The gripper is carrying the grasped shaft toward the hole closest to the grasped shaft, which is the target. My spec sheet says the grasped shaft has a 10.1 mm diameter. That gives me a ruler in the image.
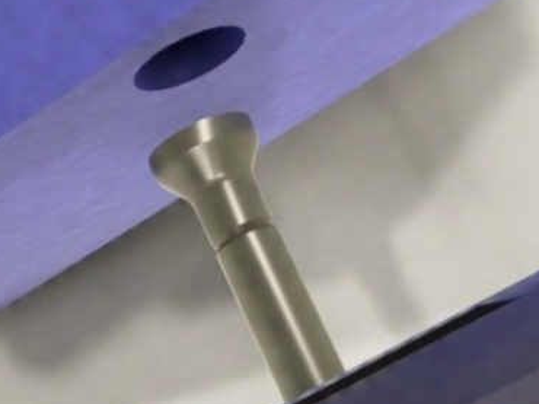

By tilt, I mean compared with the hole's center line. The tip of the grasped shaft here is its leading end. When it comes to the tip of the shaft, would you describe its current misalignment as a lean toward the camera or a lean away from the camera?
Away
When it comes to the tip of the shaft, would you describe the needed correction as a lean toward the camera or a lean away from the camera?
Toward
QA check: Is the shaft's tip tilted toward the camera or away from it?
The tip is tilted 2° away from the camera.
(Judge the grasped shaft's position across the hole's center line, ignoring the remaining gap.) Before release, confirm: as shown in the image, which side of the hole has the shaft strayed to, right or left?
Left
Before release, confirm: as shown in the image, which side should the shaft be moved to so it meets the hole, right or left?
Right
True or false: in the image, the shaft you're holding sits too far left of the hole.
True
